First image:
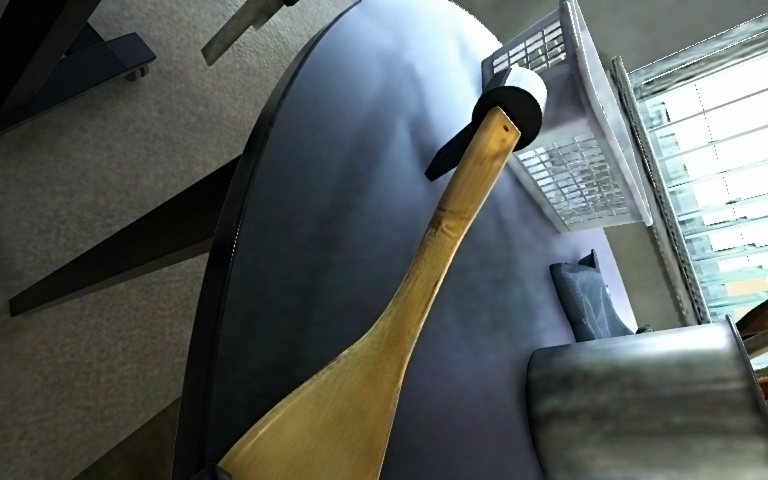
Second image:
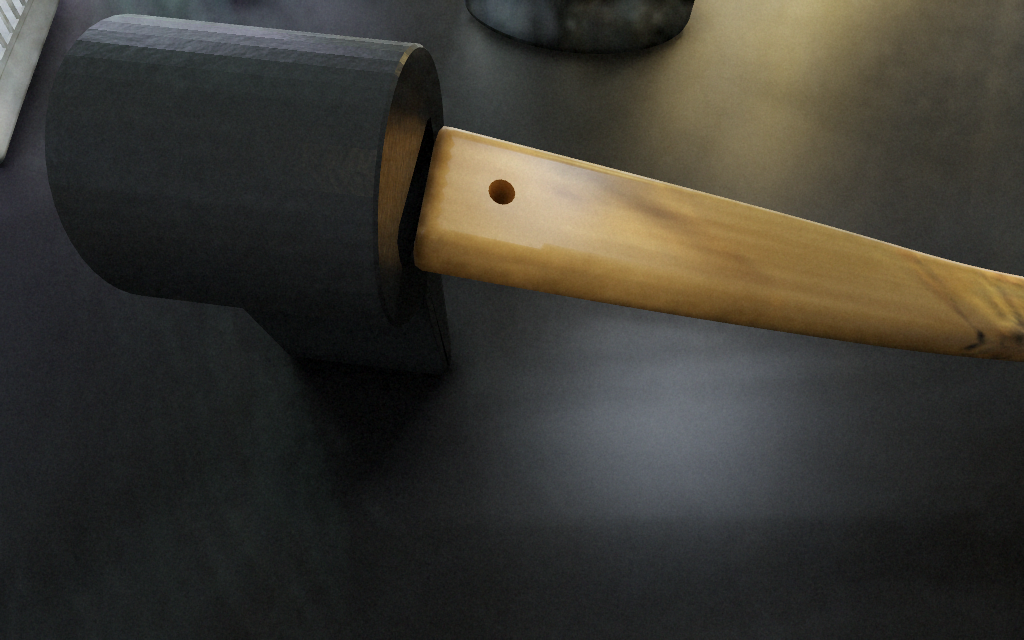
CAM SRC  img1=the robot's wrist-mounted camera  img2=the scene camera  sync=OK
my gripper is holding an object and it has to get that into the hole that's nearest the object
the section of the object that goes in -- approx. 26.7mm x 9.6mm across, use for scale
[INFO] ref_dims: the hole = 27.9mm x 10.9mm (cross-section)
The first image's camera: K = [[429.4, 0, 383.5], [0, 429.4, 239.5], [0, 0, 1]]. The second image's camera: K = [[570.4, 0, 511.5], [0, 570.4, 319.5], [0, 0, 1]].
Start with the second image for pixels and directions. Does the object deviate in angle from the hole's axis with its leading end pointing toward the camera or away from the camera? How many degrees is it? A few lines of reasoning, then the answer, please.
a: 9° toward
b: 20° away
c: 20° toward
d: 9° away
If it were straight, the object would be seen about 78° from end-on
It's seen about 87° from end-on
Its rear end leans 87 - 78 = 9° away from the camera, so its leading end points toward the camera
Final answer: a

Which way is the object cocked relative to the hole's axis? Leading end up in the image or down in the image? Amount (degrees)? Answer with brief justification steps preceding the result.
Leading end at (424, 194)
50 mm back along its center line: (696, 247)
If it were straight, that would be at (718, 228)
The difference has a component of 22.4 px down in the image
At about 5.81 px/mm, that's 22.4 / 5.81 = 3.9 mm
Its rear end leans asin(3.9 / 50) = 4° that way, so its leading end points up in the image
Final answer: Up, 4°
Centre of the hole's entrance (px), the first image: (505, 121)
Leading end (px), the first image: (505, 121)
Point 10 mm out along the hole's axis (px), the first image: (503, 126)
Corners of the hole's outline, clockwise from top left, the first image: (486, 110), (499, 99), (525, 132), (511, 141)
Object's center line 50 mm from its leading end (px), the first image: (484, 162)
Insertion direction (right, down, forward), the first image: [0.35, -0.56, 0.75]
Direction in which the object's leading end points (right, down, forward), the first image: [0.43, -0.66, 0.62]
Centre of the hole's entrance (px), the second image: (417, 193)
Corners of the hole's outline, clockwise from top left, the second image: (430, 110), (436, 154), (405, 279), (394, 242)
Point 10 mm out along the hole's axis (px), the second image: (475, 200)
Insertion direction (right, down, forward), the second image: [-0.99, -0.12, 0.04]
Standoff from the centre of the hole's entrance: 1.1 mm
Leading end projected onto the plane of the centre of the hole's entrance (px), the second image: (417, 193)
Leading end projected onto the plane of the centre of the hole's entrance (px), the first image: (505, 121)

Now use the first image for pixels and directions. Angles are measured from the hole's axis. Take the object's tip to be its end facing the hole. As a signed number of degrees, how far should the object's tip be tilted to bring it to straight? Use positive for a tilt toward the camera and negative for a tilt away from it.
-10°

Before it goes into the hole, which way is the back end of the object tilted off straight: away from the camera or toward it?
The back end is tilted 10° away from the camera.
